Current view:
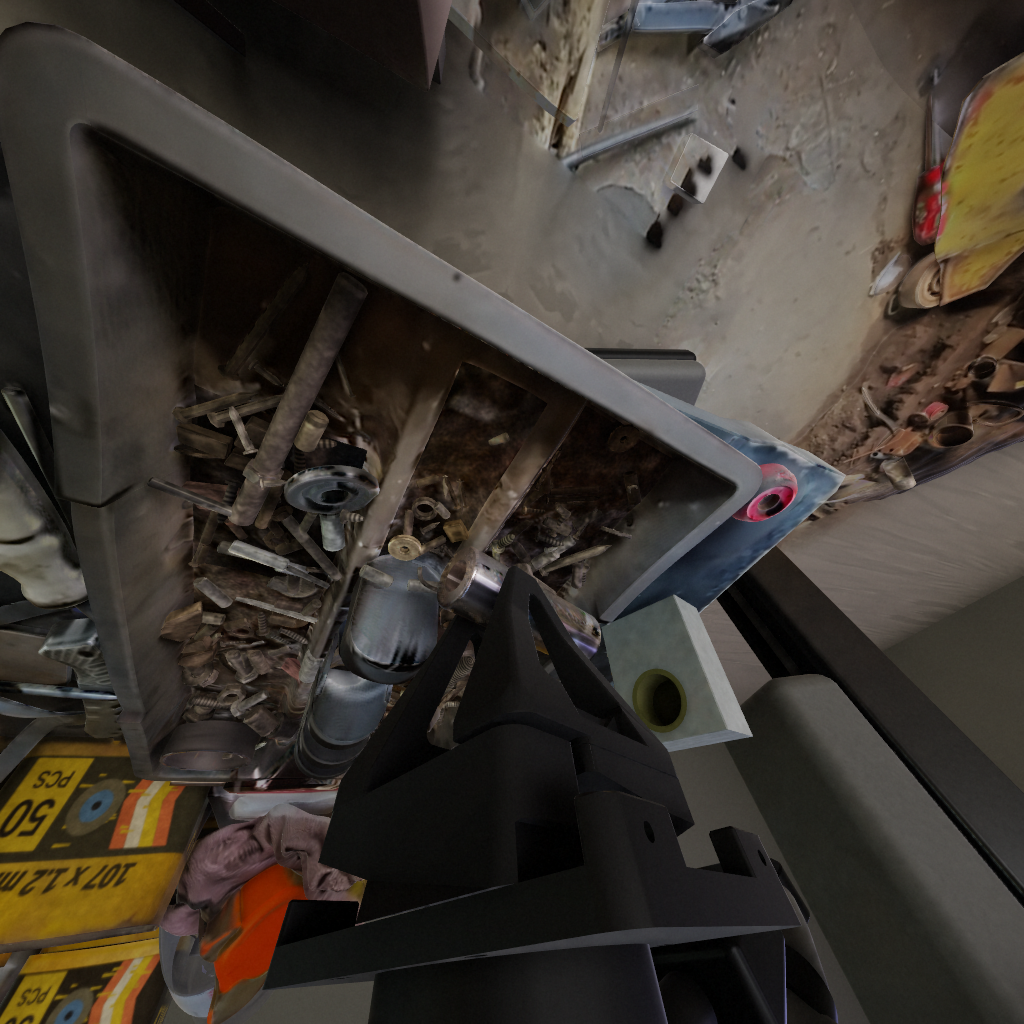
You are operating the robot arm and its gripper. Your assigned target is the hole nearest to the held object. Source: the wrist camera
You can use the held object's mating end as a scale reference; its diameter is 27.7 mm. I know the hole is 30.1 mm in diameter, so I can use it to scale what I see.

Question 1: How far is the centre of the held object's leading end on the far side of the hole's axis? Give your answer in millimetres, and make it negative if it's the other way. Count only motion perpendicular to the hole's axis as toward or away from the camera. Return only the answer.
-1.9

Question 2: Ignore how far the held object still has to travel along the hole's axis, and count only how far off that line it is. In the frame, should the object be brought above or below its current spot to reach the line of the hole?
Below

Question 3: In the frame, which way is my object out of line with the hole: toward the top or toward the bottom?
top

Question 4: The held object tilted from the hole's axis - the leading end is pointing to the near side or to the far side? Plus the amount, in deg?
far side, 1°
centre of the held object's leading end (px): (580, 639)
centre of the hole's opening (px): (657, 699)
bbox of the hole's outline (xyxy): [636, 674, 681, 726]
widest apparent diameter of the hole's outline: 53 px
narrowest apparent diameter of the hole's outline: 43 px
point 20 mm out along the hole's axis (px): (640, 693)
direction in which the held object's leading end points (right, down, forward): [0.73, 0.49, 0.48]
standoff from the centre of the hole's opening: 84.4 mm
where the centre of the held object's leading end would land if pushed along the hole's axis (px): (665, 672)
